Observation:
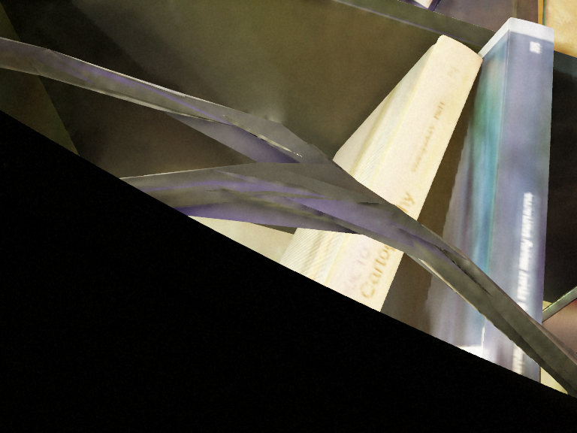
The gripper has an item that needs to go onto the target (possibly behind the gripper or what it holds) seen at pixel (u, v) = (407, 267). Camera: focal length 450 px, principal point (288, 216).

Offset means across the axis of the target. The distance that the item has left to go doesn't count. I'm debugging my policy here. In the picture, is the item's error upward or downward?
Downward
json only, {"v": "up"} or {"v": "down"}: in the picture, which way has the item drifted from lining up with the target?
{"v": "down"}
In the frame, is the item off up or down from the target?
down
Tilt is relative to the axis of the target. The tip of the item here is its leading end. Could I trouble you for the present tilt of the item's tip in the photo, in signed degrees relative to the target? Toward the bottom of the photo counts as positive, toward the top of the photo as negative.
+14.9°
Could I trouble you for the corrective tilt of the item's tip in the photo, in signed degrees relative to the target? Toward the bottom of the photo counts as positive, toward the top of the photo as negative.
-14.9°
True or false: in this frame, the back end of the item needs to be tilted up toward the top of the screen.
False
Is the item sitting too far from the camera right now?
Yes
